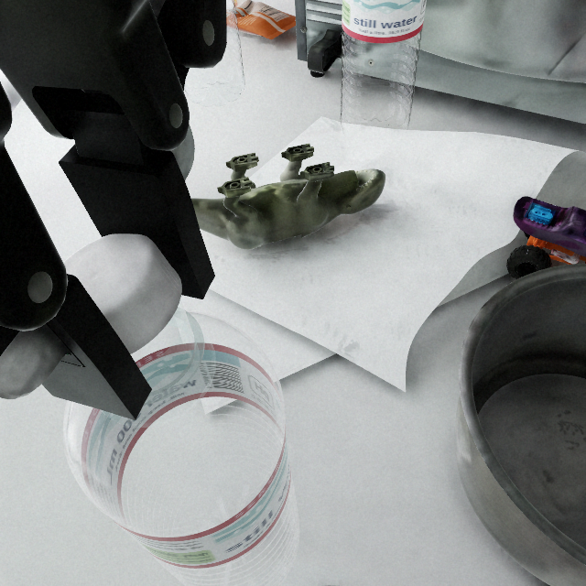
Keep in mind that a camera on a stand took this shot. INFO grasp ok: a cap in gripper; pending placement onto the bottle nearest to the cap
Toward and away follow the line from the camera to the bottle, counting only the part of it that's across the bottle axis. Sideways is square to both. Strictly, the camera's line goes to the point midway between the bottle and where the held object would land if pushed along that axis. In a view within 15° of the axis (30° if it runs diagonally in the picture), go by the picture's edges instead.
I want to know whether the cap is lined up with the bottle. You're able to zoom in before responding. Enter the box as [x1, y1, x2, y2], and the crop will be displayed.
[0, 170, 270, 440]
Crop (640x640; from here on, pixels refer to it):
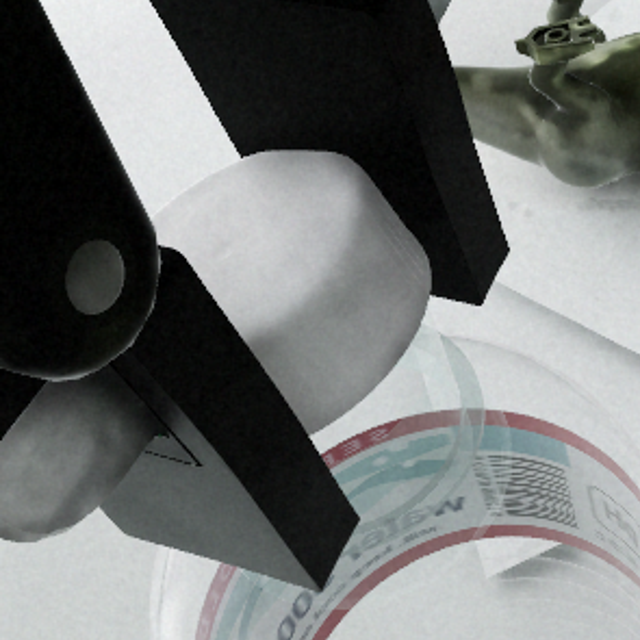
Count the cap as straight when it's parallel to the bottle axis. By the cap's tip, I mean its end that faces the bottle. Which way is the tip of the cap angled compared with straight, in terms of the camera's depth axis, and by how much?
Toward the camera, 12°
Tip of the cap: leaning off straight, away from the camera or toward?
Toward
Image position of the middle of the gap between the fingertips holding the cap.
(340,387)
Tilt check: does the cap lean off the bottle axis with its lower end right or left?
Right
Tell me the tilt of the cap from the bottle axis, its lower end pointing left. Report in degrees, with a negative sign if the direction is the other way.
-11
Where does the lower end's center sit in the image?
(294,331)
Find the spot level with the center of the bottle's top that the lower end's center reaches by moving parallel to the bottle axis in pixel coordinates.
(341,423)
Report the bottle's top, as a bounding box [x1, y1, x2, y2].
[201, 312, 483, 552]
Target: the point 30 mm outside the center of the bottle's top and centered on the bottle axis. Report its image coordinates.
(242,227)
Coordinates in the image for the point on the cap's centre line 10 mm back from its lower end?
(230,258)
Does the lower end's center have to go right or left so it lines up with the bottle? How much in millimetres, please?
Right, 0.1 mm
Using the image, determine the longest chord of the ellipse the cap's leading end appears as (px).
313 px
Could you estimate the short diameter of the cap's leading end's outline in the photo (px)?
177 px
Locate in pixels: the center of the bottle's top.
(343,423)
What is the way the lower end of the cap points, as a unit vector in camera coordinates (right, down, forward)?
[0.33, 0.64, 0.69]
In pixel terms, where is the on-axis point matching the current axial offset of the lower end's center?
(296,332)
